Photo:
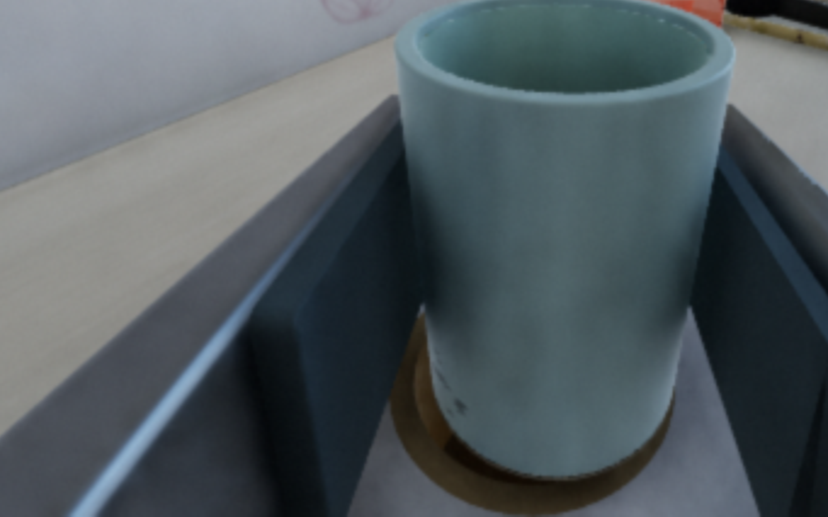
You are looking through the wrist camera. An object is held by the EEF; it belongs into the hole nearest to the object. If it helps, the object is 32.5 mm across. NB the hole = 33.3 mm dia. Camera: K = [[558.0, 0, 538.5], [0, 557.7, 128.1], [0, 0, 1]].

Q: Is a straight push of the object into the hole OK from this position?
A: Not yet. Shift the object 3 mm left and 2 mm away from the camera. Then slide it straight in.

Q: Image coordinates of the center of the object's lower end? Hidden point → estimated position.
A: (552, 365)

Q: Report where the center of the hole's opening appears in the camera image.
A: (532, 364)

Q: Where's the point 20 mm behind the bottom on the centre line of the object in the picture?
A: (555, 252)

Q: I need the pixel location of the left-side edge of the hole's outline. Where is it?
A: (416, 362)

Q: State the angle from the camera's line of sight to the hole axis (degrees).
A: 39

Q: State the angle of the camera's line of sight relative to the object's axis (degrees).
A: 39

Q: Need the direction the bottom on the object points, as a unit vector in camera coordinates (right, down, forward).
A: [-0.01, 0.88, 0.47]

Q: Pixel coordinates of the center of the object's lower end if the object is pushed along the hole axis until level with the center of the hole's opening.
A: (551, 377)
